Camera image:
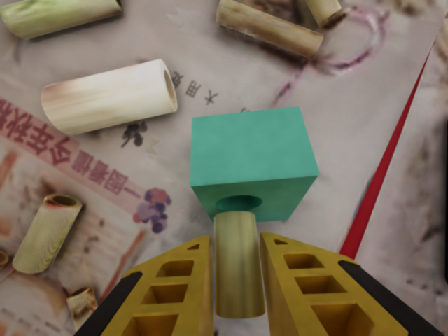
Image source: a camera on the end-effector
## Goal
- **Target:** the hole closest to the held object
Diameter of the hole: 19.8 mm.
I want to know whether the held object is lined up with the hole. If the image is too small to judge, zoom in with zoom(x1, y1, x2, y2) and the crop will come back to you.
zoom(170, 126, 380, 336)
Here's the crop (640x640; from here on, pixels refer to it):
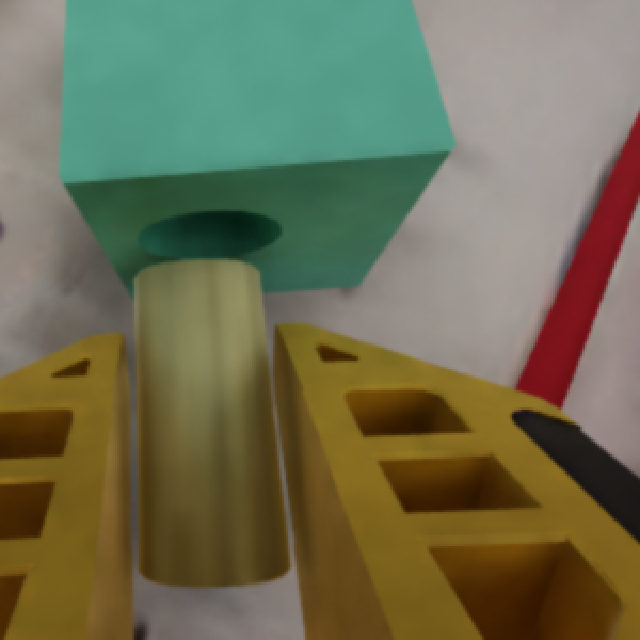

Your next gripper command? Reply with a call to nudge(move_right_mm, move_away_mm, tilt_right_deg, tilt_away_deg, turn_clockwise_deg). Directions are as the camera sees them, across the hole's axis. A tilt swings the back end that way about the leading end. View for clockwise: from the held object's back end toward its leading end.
nudge(2.2, -11.1, 1, -2, 0)

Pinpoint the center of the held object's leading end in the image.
(196, 273)

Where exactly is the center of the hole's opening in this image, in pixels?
(209, 237)

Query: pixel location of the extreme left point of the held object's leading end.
(134, 277)

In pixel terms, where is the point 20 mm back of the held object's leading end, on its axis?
(205, 418)

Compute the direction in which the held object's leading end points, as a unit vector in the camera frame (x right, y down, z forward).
[-0.04, -0.89, 0.45]

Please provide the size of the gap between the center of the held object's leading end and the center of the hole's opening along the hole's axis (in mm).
1.8

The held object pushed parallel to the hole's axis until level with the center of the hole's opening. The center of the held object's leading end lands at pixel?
(195, 262)
